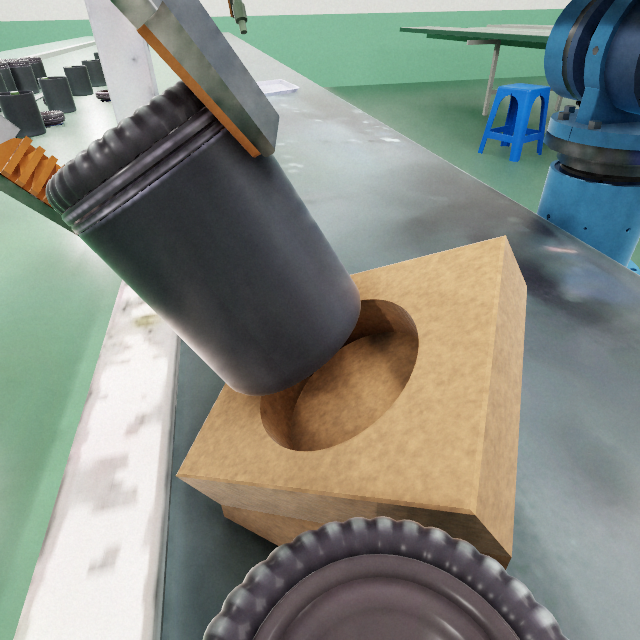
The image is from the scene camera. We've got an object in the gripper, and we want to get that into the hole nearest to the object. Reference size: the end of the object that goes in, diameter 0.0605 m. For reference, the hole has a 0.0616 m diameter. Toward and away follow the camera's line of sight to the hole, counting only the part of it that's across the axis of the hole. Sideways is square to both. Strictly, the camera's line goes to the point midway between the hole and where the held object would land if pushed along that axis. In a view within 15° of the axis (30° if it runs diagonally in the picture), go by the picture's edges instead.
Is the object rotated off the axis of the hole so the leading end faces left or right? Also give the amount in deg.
3 degrees left

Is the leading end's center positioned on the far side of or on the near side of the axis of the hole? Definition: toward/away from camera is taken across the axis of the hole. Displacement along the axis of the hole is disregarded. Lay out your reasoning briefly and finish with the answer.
Leading end at (295, 337), hole at (333, 366)
Gap along the axis ≈ 2.7 mm
Pushed straight in, it lands at (299, 342)
Its miss has a component of 40.7 px to the far side
Scale that way ≈ 1.6 px/mm
Offset = 40.7 / 1.6 = 25.4 mm
So: Far side

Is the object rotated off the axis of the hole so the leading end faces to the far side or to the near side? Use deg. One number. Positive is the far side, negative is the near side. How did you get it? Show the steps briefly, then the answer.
If it were straight, the object would be seen about 58° from end-on
It's seen about 62° from end-on
Its tail end leans 62 - 58 = 4° to the far side, so its leading end points to the near side
So: -4

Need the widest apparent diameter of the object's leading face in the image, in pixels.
154

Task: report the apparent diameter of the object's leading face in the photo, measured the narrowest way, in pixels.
73

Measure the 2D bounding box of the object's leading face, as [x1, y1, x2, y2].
[234, 286, 362, 398]

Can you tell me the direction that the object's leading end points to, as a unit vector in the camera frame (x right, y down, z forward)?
[0.53, 0.71, 0.47]

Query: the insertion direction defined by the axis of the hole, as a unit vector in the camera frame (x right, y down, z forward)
[0.54, 0.65, 0.54]
